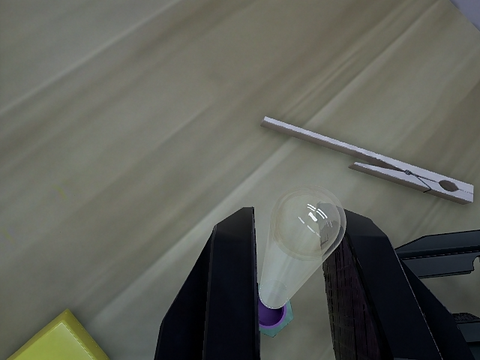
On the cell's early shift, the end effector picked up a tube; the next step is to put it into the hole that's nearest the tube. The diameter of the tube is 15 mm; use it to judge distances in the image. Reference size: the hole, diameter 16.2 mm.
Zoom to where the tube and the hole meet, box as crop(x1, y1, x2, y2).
crop(210, 240, 330, 360)
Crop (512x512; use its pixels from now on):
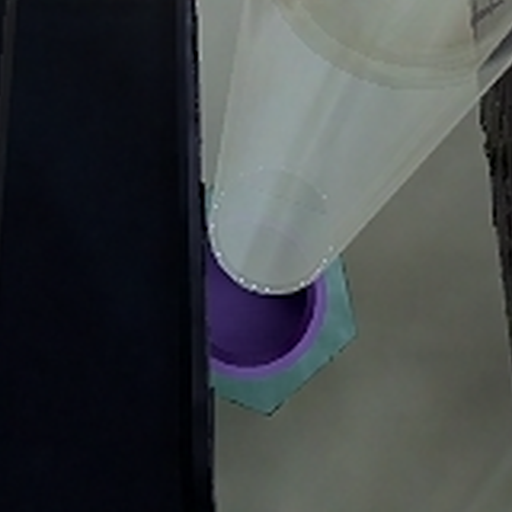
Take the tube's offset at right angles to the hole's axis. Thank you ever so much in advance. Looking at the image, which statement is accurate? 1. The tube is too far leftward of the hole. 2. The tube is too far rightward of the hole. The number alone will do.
2
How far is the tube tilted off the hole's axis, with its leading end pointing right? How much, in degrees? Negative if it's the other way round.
-2
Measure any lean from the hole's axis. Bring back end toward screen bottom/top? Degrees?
Toward screen bottom, 3°
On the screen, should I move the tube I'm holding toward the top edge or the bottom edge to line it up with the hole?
bottom
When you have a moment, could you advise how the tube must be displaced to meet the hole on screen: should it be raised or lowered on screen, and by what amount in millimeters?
Lowered, 7.4 mm
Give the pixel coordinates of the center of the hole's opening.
(245, 293)
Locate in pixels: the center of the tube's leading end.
(273, 227)
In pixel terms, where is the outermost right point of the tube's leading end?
(338, 227)
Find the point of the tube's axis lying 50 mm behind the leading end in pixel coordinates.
(297, 176)
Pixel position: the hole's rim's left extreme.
(176, 293)
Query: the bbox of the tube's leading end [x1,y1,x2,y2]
[208, 161, 337, 294]
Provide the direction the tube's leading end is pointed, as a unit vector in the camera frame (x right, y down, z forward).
[0.03, 0.34, 0.94]
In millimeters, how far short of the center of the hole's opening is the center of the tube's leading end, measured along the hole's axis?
Hard to tell from nearly end-on: roughly 0 to 18 mm. A side view would settle it.
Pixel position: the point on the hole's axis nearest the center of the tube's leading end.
(245, 294)
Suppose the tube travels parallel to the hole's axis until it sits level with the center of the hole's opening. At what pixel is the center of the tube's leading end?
(272, 228)
